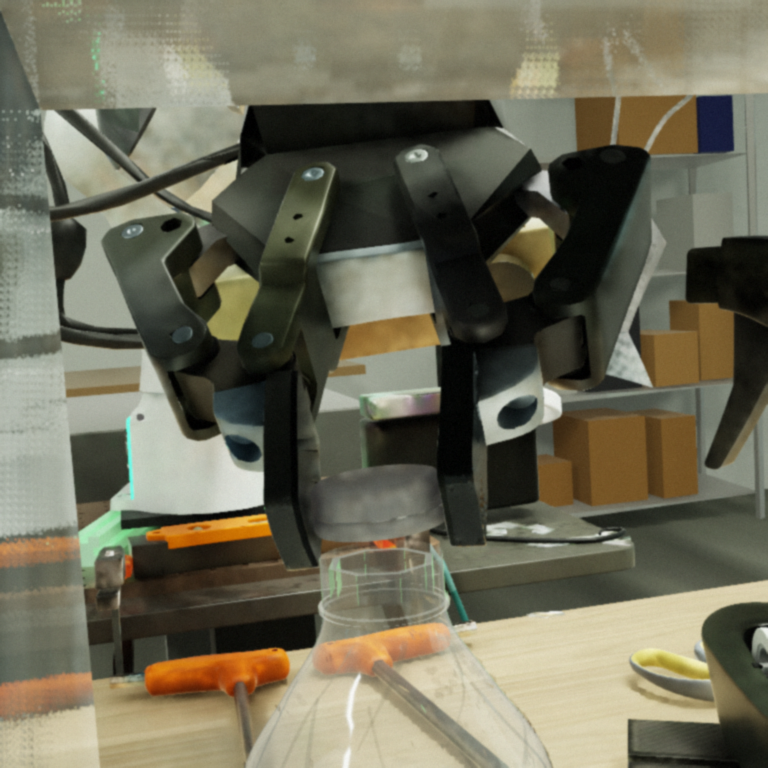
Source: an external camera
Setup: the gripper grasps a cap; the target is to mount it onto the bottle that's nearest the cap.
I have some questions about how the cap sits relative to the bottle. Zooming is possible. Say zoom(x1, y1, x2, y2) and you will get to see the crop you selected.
zoom(270, 410, 480, 620)
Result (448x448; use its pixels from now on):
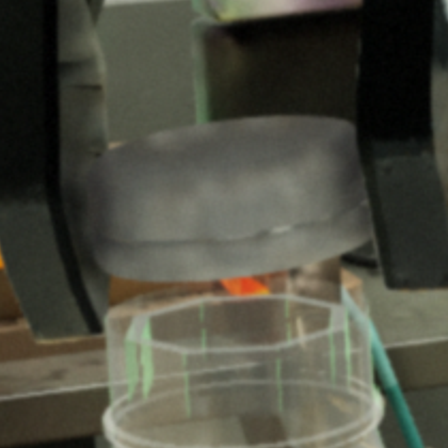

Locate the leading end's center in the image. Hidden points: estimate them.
[238, 244]

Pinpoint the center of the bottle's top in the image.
[237, 322]

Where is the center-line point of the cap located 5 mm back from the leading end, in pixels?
[231, 190]

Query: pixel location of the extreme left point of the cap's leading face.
[95, 262]

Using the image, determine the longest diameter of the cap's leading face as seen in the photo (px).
288

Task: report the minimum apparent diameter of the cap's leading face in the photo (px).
65

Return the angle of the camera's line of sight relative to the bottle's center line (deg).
76

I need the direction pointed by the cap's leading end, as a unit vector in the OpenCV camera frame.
[0.13, 0.99, 0.10]

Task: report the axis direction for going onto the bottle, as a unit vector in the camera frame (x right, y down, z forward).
[0.06, 0.99, 0.09]

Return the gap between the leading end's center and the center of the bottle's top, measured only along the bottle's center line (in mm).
7

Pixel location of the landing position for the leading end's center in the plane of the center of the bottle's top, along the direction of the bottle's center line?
[243, 315]

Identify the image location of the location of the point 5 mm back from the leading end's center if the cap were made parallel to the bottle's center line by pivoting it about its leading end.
[235, 190]

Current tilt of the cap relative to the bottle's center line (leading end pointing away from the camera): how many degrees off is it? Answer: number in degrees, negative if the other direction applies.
0

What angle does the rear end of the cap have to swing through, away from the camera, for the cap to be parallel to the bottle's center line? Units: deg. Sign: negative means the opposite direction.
0

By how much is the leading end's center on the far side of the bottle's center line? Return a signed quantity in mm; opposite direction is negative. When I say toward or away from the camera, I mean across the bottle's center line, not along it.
2

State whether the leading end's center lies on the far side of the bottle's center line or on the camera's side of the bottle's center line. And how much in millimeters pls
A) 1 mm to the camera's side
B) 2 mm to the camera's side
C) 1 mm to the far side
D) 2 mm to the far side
D

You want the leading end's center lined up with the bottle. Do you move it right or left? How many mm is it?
1 mm left

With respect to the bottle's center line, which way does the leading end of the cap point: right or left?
right

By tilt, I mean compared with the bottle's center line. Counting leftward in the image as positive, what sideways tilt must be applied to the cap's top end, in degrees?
-4°

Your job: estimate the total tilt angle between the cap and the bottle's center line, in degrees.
4
